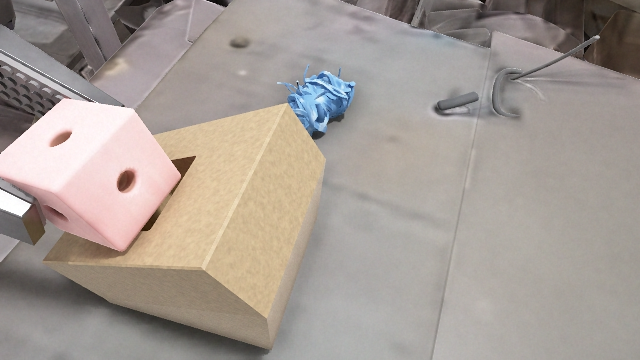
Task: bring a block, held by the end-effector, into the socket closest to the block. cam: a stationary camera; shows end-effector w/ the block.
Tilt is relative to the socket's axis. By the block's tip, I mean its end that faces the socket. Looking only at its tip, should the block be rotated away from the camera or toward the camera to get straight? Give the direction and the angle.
Toward the camera, 15°
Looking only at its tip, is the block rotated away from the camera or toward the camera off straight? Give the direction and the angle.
Away from the camera, 15°
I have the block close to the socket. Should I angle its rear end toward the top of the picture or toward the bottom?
Bottom
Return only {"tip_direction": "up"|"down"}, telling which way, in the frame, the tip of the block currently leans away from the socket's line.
{"tip_direction": "down"}
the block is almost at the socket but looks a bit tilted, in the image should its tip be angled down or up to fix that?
its tip should be angled up.
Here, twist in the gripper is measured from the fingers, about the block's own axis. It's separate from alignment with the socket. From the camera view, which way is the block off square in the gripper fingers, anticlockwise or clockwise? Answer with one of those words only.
clockwise
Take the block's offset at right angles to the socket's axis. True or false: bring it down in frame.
False
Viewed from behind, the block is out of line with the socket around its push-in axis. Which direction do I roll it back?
Counterclockwise
